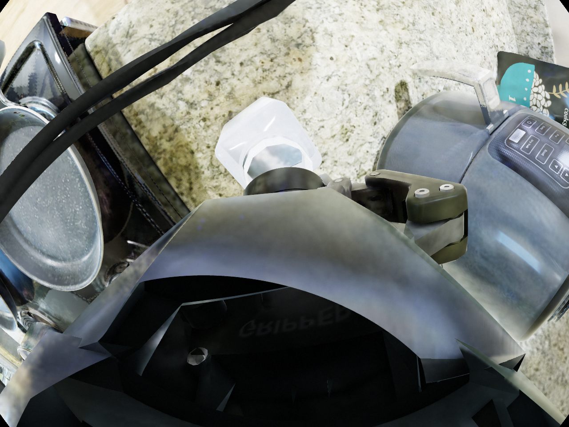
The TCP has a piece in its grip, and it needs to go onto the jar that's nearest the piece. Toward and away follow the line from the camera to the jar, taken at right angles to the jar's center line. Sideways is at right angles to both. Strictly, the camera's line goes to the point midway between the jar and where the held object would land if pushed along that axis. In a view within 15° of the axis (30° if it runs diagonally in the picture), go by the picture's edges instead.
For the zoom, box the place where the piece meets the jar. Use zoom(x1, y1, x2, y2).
zoom(190, 90, 360, 260)
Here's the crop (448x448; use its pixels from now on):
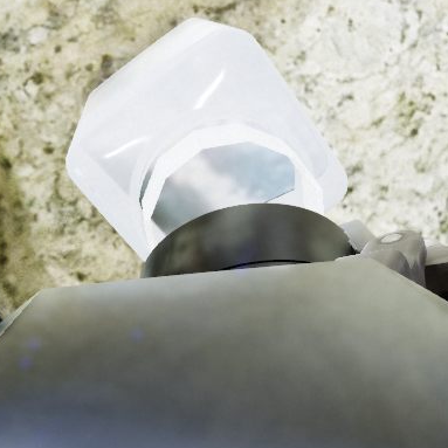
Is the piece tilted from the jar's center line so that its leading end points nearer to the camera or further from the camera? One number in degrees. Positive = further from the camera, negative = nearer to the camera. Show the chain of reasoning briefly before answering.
Leading end at (248, 280)
10 mm back along its center line: (254, 313)
If it were straight, that would be at (256, 298)
The difference has a component of 14.7 px further from the camera
At about 3.76 px/mm, that's 14.7 / 3.76 = 3.9 mm
Its tail end leans asin(3.9 / 10) = 23° that way, so its leading end points nearer to the camera
Answer: -23
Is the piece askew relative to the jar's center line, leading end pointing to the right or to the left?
right
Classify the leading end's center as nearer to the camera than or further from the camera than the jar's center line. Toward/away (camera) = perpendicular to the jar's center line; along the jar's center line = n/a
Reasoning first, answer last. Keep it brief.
Leading end at (248, 280), jar at (236, 225)
Gap along the axis ≈ 12.4 mm
Pushed straight on, it lands at (240, 259)
Its miss has a component of 32.2 px further from the camera
Scale that way ≈ 3.56 px/mm
Offset = 32.2 / 3.56 = 9.0 mm
Answer: further
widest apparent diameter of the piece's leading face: 219 px
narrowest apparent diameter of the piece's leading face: 136 px
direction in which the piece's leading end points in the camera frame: [-0.14, -0.82, 0.56]
